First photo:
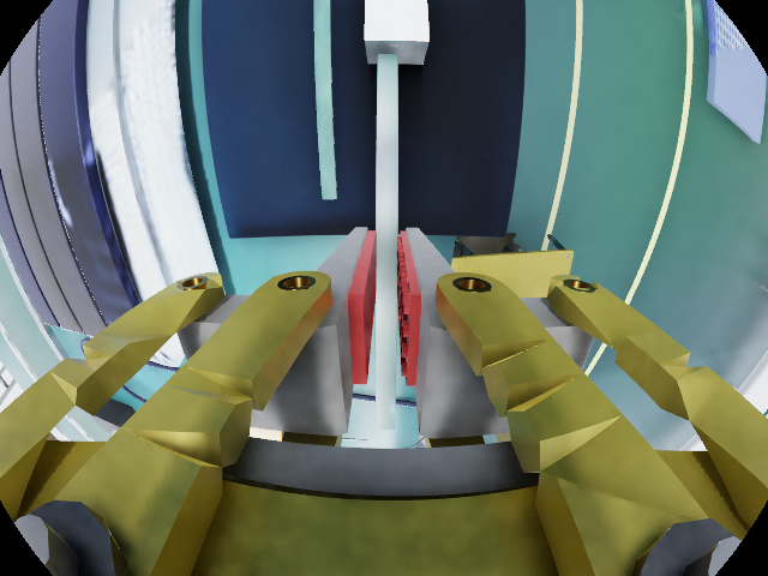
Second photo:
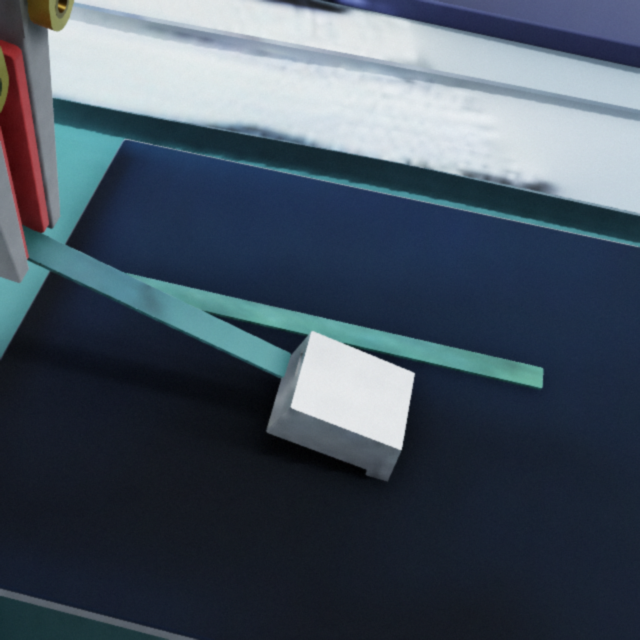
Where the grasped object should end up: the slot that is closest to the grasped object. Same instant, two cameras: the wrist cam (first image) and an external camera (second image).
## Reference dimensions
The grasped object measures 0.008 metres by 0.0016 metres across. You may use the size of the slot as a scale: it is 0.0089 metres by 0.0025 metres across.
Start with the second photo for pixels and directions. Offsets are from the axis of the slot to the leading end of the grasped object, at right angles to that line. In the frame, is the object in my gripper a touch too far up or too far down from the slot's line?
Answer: down
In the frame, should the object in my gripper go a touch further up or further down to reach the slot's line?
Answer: up
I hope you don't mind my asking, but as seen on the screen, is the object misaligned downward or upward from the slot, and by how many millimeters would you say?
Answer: Downward, 2.0 mm
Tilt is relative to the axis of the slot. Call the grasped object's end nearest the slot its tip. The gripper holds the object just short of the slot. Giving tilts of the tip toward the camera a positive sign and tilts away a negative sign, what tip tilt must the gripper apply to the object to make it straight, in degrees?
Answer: +6°
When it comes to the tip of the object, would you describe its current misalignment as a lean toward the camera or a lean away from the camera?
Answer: Away
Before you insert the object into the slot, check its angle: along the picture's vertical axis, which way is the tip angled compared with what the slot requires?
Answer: Down
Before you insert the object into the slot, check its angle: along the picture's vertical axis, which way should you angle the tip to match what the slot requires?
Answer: Up
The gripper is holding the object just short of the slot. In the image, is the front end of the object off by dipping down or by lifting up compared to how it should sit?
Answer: down
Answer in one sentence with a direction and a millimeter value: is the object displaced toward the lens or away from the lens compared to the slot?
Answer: It is displaced 4.4 mm away from the lens.
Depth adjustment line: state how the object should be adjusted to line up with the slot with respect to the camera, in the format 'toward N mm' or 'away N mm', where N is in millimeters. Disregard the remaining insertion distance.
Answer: toward 4.4 mm
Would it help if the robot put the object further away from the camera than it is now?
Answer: No
